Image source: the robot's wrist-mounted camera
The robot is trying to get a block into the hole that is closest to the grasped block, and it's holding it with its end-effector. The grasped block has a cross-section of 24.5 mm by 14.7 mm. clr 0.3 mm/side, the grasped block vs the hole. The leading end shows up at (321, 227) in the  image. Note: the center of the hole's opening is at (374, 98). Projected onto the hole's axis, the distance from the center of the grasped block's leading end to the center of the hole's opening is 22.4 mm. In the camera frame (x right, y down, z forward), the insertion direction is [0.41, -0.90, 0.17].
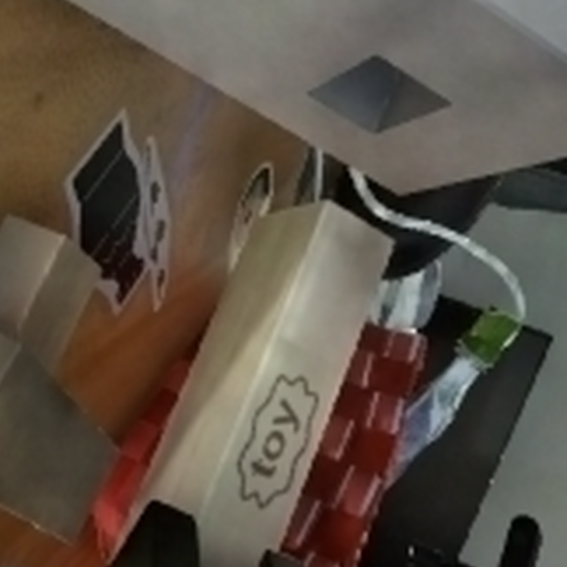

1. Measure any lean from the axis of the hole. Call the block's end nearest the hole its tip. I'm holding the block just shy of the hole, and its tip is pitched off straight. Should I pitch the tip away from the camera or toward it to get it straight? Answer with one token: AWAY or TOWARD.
TOWARD

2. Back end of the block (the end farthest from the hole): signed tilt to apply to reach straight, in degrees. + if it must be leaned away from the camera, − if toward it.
4°

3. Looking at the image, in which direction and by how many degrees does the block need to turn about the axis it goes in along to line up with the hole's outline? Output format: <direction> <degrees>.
counterclockwise 5

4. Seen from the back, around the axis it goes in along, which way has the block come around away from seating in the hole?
Clockwise

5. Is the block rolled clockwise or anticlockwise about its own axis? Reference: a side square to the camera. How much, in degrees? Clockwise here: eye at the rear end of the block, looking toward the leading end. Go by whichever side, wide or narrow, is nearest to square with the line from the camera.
28° clockwise

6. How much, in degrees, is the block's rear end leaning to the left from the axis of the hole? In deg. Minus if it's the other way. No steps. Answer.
-1

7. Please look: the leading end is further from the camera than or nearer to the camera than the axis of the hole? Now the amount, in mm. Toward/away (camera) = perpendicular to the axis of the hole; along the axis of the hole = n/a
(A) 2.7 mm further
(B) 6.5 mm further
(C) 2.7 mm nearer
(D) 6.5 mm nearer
B
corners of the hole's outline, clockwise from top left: (305, 93), (376, 54), (454, 104), (373, 134)
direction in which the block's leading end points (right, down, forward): [0.38, -0.89, 0.23]
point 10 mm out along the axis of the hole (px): (352, 150)
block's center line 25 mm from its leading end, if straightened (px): (264, 359)
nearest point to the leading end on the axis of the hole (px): (323, 216)
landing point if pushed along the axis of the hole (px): (370, 114)
